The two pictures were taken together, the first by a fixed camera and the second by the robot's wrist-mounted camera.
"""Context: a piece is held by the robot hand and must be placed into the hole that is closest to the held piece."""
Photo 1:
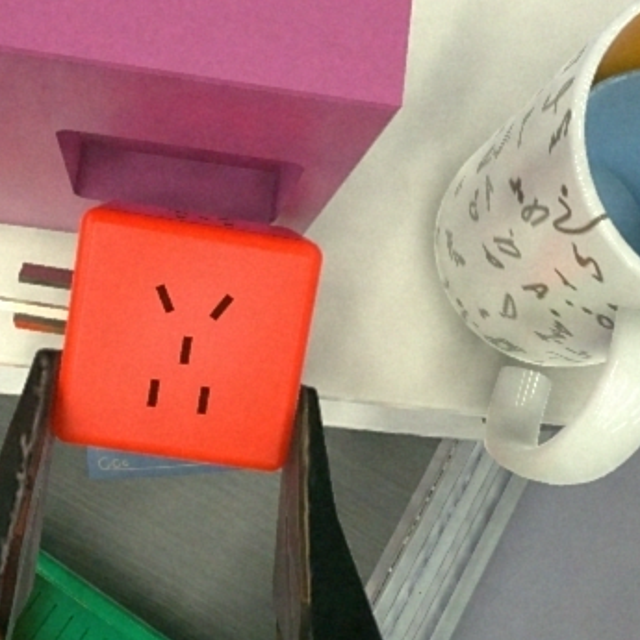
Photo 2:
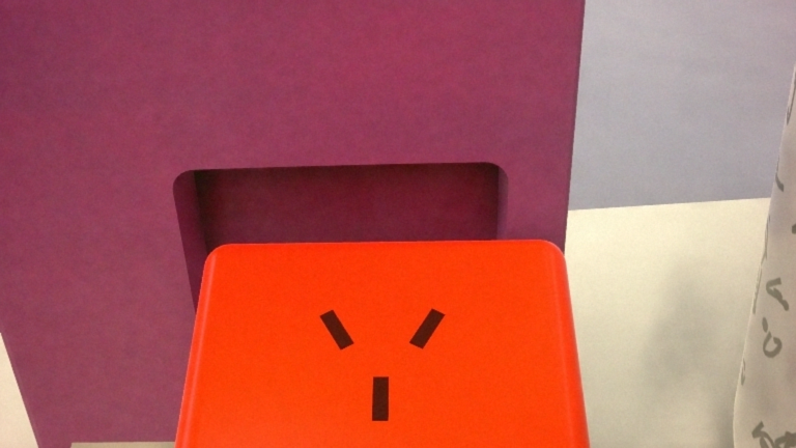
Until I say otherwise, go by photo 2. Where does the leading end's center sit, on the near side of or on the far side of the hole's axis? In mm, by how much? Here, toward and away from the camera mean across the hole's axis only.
0 mm
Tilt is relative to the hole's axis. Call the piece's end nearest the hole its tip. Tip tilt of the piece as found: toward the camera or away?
As found, the tip is tilted 17.7° toward the camera.
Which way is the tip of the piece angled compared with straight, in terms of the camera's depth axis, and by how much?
Toward the camera, 17.7°
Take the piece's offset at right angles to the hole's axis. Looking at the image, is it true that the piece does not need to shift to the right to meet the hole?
Yes
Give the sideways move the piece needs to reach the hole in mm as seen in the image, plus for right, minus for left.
-8 mm
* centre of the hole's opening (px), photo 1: (178, 182)
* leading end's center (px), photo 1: (203, 217)
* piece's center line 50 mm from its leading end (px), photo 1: (176, 391)
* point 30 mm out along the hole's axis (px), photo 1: (163, 288)
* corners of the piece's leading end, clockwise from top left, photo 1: (86, 204), (108, 197), (295, 227), (322, 242)
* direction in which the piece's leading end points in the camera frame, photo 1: [0.16, -0.97, -0.16]
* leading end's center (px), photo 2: (390, 328)
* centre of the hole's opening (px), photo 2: (348, 299)
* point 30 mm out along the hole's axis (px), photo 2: (341, 406)
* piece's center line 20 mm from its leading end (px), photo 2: (389, 423)
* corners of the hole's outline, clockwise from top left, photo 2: (168, 169), (510, 160), (499, 407), (213, 414)
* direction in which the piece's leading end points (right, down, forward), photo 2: [0.01, -0.78, 0.63]
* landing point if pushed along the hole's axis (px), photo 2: (390, 300)
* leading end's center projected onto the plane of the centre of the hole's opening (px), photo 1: (207, 187)
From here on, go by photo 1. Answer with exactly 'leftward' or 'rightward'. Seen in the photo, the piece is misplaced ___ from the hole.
rightward
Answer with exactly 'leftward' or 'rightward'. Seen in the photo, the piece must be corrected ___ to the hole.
leftward
